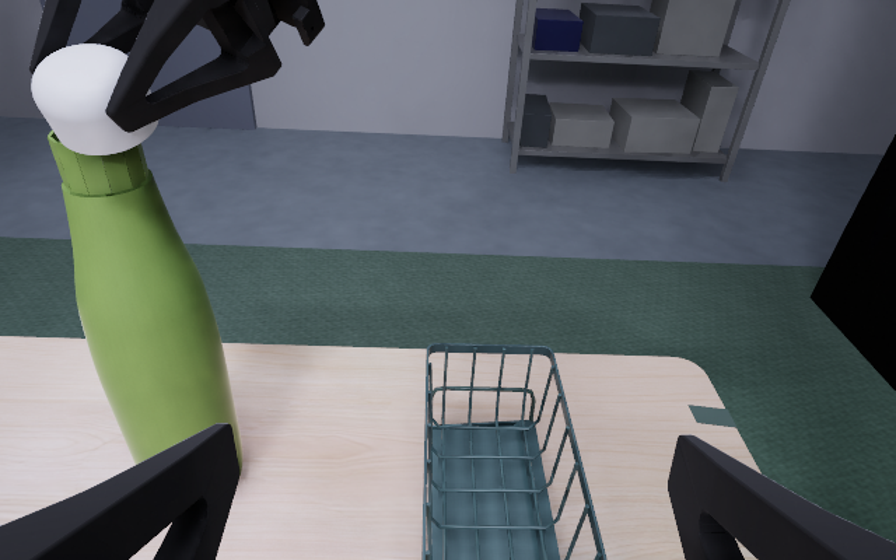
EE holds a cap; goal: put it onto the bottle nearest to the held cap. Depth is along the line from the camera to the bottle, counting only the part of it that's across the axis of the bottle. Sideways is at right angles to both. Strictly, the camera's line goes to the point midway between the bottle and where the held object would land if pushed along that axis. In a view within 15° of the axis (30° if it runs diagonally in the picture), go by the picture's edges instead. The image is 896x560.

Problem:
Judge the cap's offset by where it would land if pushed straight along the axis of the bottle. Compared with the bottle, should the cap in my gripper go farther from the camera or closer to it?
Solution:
It should go farther from the camera.

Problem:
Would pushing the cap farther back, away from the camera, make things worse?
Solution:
No

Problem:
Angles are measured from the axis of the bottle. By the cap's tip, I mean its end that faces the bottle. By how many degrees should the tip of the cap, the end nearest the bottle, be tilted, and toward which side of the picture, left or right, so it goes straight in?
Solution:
10.0° to the left

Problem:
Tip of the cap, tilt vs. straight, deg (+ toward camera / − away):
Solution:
-20.5°

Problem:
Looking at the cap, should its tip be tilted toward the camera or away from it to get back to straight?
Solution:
toward

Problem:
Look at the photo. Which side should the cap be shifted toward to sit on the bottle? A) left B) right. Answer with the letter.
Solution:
A
